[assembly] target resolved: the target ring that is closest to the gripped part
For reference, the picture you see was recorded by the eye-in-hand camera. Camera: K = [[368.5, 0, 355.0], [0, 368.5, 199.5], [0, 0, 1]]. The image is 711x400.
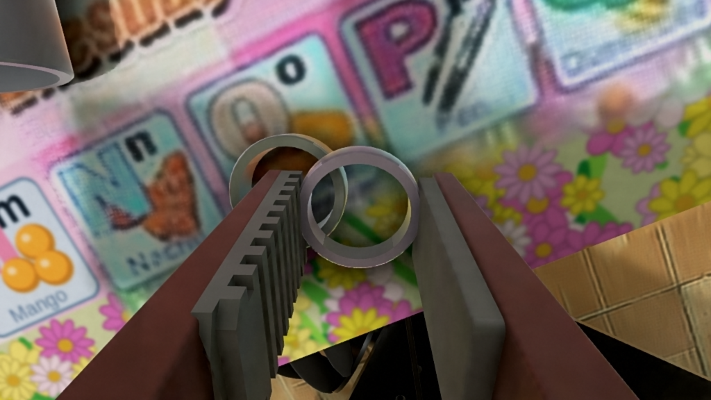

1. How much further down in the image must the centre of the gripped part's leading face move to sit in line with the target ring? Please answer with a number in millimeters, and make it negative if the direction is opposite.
-1.5
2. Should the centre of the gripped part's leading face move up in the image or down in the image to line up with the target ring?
Up
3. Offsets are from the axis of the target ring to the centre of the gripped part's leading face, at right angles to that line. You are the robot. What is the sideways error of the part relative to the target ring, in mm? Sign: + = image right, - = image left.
+15.0 mm
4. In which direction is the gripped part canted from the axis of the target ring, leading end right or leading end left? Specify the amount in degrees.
0 deg
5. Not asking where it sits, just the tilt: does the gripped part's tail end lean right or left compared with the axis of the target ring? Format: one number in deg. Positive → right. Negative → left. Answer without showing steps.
0
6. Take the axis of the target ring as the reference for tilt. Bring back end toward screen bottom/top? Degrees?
Toward screen top, 9°
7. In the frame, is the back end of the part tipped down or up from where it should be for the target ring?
down
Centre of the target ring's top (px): [286, 194]
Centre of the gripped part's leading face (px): [359, 204]
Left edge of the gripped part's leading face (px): [299, 204]
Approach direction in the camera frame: [0.03, -0.20, 0.98]
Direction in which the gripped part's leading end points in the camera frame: [0.03, -0.36, 0.93]
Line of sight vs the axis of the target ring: 17 deg
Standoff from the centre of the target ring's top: 2.1 mm
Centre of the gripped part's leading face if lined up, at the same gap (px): [284, 196]
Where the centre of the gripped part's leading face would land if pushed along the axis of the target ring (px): [359, 202]
